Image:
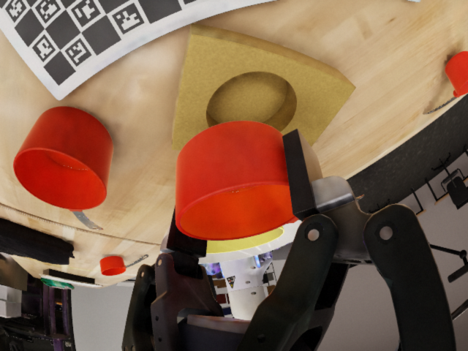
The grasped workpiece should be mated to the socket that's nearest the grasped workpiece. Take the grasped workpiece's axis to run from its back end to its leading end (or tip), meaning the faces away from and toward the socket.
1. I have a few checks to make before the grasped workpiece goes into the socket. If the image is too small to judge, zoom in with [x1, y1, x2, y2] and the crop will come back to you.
[100, 0, 370, 270]
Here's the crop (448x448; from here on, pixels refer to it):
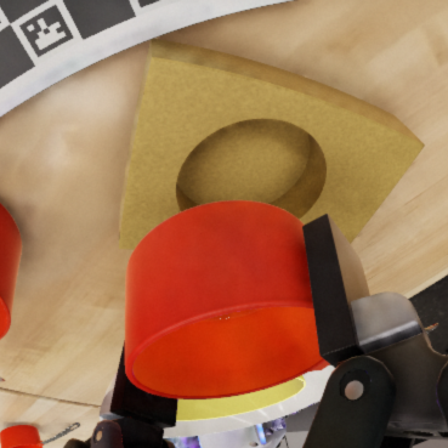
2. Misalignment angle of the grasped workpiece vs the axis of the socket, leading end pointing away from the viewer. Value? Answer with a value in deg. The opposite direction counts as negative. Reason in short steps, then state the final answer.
If it were straight, the grasped workpiece would be seen about 53° from end-on
It's seen about 53° from end-on
Its back end leans 53 - 53 = 0°
Answer: 0
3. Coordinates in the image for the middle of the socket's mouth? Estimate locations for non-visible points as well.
[254, 187]
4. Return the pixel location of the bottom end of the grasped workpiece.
[221, 268]
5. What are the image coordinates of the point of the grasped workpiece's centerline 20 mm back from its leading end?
[233, 321]
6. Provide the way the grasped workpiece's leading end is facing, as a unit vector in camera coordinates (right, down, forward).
[-0.17, -0.82, 0.55]
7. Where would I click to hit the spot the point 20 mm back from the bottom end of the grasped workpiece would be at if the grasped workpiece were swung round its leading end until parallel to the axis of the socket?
[233, 321]
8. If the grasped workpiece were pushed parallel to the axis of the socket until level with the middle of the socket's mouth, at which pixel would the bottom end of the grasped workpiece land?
[204, 193]
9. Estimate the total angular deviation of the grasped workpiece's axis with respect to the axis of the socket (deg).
0
